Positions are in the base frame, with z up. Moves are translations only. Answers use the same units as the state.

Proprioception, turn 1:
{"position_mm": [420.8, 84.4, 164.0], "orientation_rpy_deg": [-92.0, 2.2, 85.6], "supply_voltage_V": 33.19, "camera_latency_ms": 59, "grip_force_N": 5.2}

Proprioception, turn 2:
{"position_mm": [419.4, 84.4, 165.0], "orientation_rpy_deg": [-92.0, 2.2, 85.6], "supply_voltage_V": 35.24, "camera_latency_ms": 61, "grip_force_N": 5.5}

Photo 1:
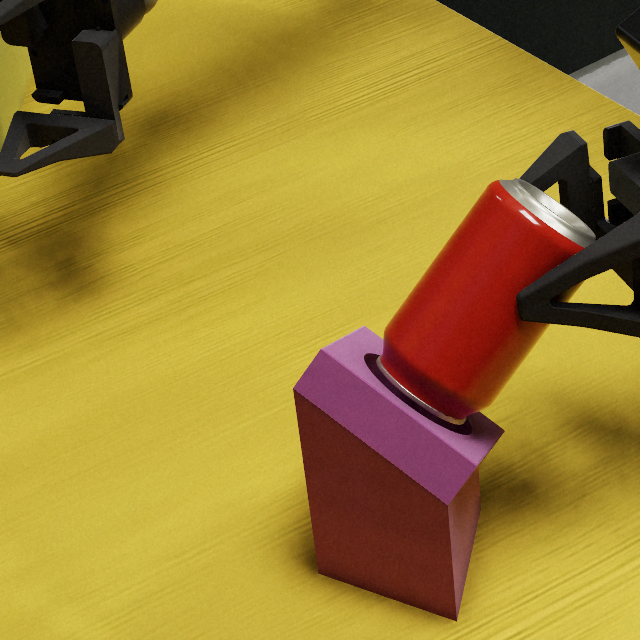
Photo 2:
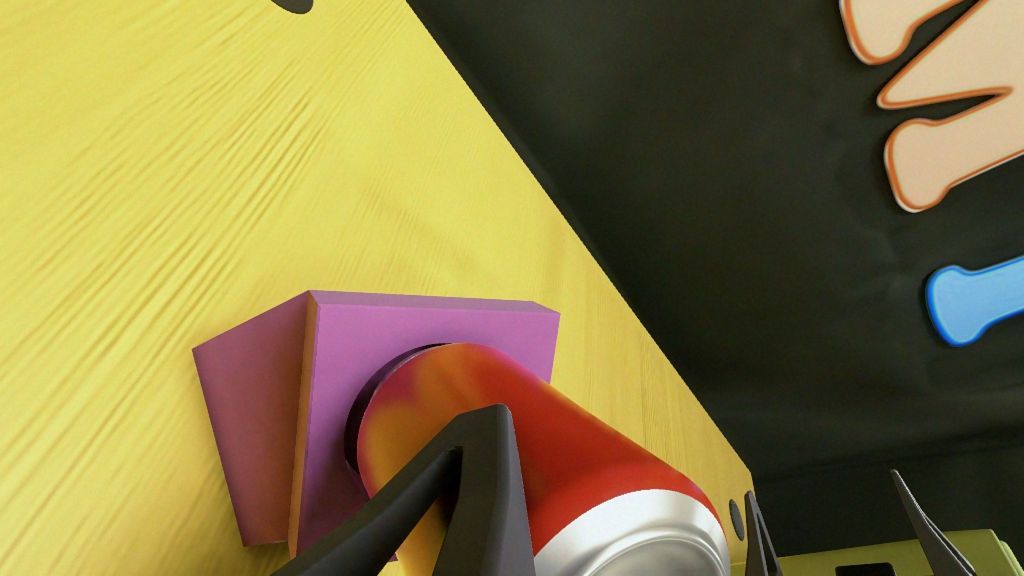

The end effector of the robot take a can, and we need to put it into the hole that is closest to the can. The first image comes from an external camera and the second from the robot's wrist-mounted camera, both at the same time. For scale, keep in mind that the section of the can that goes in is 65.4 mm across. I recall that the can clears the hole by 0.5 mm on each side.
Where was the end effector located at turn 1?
[420.8, 84.4, 164.0]

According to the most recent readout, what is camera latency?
61 ms
